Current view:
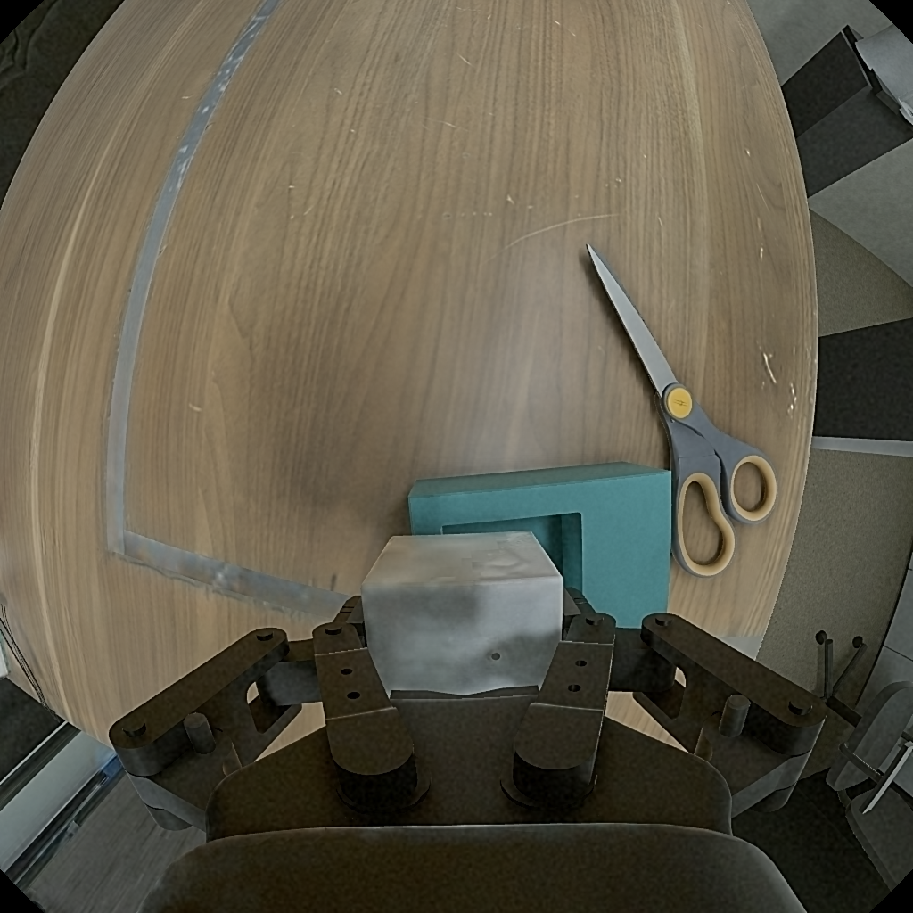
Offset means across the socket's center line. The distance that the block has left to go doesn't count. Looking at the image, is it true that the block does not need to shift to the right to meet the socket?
No
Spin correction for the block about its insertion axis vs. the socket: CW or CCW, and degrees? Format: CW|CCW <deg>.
CCW 2
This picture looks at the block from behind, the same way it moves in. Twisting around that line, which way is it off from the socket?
Clockwise.
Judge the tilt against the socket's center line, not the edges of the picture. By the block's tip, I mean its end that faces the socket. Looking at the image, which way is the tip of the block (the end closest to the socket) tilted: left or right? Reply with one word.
right
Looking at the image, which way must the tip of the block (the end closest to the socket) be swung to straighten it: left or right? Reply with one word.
left
